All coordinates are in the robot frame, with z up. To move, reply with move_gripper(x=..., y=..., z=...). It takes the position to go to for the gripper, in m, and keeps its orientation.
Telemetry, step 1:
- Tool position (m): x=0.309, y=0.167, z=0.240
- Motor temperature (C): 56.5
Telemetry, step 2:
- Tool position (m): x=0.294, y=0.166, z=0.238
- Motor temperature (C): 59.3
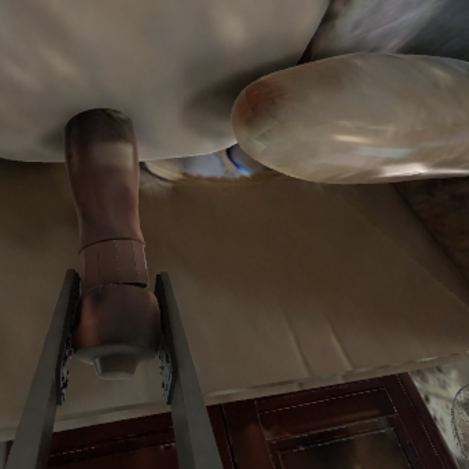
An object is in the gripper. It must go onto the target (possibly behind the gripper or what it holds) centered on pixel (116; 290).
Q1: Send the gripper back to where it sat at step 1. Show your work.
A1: Now at x=0.294, y=0.166, z=0.238
Move by x=0.015, y=0.001, z=0.002
x: 0.294 + 0.015 = 0.309
y: 0.166 + 0.001 = 0.167
z: 0.238 + 0.002 = 0.240
Final answer: move_gripper(x=0.309, y=0.167, z=0.240)
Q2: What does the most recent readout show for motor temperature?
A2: 59.3 C
